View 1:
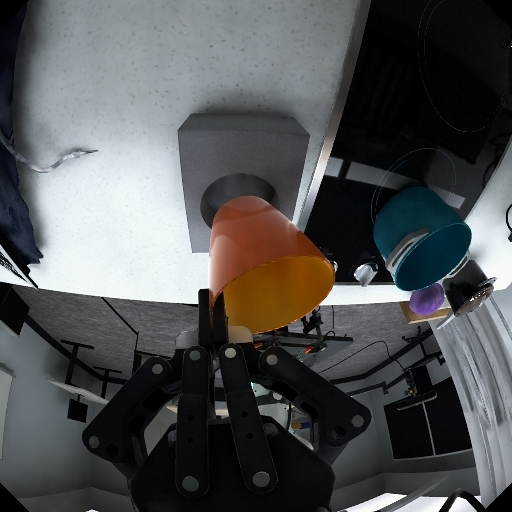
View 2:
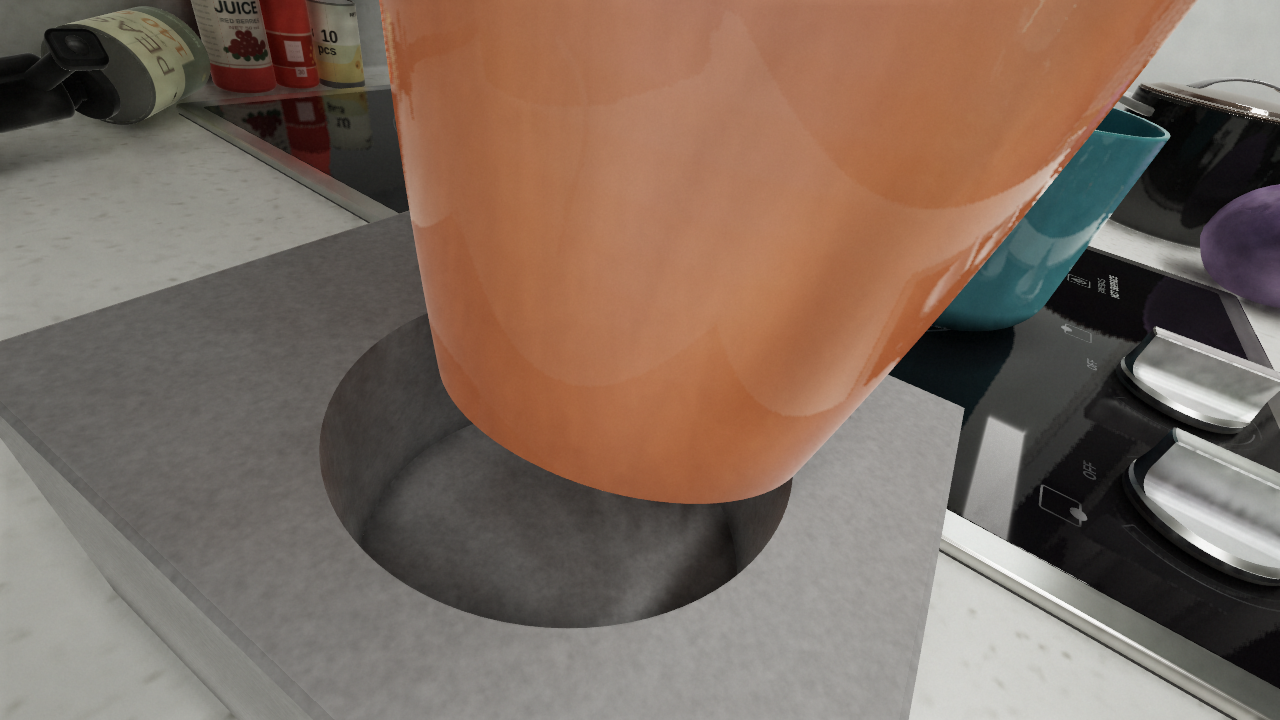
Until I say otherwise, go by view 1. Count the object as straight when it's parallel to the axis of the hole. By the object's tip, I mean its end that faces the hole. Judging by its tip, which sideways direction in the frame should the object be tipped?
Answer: Right
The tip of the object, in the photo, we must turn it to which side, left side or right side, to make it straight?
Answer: right
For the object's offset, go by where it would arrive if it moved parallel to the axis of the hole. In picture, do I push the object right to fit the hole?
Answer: No
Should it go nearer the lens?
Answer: Yes
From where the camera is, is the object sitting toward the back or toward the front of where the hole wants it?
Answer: back
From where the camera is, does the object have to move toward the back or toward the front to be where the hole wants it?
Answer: front
